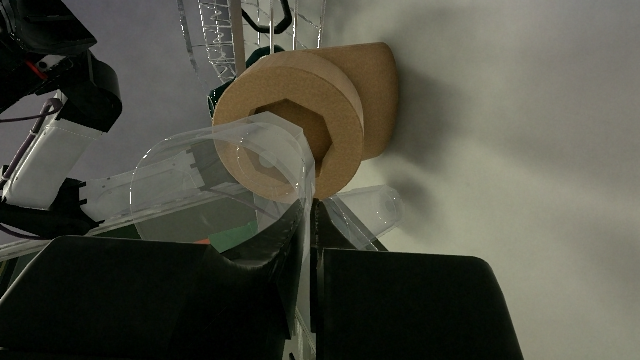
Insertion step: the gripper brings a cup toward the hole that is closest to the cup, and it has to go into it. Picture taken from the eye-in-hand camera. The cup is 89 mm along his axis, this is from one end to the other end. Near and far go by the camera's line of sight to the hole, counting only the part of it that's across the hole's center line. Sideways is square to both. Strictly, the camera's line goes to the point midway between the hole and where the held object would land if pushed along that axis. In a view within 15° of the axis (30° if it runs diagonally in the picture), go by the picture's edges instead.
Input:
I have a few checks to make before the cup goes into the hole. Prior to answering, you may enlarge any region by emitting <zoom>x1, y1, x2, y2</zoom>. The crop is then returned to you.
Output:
<zoom>80, 40, 380, 340</zoom>
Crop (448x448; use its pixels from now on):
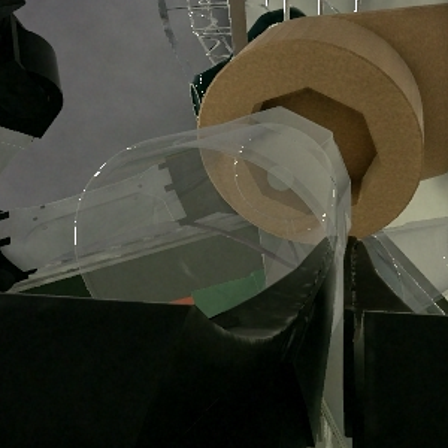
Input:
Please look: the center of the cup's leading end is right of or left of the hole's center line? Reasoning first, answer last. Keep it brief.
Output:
Leading end at x=282, y=175, hole at x=309, y=157
Gap along the axis ≈ 21.9 mm
Pushed straight in, it lands at x=292, y=154
Its miss has a component of 16.9 px left
Scale that way ≈ 1.94 px/mm
Offset = 16.9 / 1.94 = 8.7 mm
=> left
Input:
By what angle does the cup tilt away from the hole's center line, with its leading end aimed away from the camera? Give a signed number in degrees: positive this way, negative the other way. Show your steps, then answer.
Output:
If it were straight, the cup would be seen about 34° from end-on
It's seen about 25° from end-on
Its back end leans 34 - 25 = 9° towards the camera, so its leading end points away from the camera
=> 9
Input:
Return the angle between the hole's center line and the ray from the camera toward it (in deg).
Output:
31°
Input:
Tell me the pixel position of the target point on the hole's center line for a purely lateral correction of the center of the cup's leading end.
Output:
x=300, y=179
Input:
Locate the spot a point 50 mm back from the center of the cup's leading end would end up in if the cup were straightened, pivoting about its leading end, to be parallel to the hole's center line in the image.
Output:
x=251, y=240
